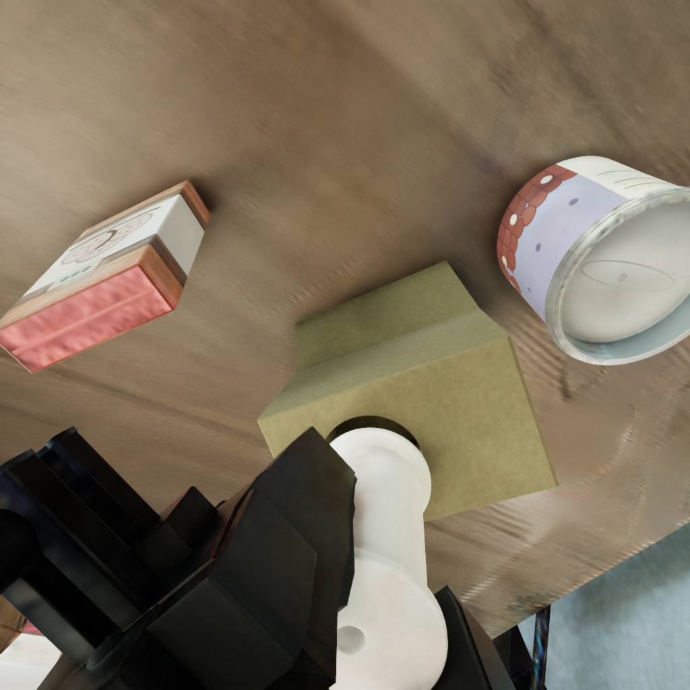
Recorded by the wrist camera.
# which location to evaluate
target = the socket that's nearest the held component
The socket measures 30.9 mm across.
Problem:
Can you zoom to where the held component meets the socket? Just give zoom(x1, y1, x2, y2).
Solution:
zoom(220, 270, 640, 690)
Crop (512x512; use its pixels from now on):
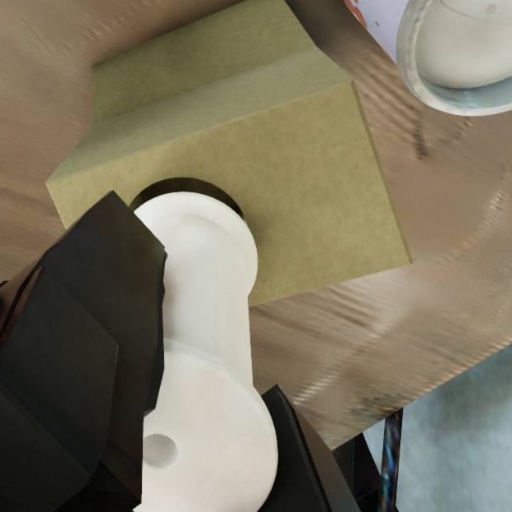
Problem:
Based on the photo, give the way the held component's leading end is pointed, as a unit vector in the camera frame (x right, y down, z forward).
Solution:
[0.13, -0.22, 0.97]
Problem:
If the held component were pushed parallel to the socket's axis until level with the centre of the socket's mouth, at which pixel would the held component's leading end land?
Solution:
(190, 227)
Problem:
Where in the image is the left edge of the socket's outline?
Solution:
(121, 226)
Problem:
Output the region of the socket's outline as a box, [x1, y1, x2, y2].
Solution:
[121, 177, 249, 294]
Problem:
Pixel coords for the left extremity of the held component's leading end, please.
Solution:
(118, 244)
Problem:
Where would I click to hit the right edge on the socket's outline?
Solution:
(248, 248)
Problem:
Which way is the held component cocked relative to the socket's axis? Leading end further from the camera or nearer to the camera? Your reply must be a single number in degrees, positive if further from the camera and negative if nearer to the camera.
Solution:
0
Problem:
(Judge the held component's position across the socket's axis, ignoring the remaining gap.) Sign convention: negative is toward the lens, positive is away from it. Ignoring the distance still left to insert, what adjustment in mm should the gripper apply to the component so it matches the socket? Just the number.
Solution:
2.8
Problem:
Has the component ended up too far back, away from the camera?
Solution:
No
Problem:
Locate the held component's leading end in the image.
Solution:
(186, 256)
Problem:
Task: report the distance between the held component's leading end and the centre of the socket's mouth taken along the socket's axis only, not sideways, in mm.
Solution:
13.8
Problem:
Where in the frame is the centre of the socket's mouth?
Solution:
(184, 237)
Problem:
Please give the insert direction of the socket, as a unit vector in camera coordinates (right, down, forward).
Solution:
[0.13, -0.22, 0.97]
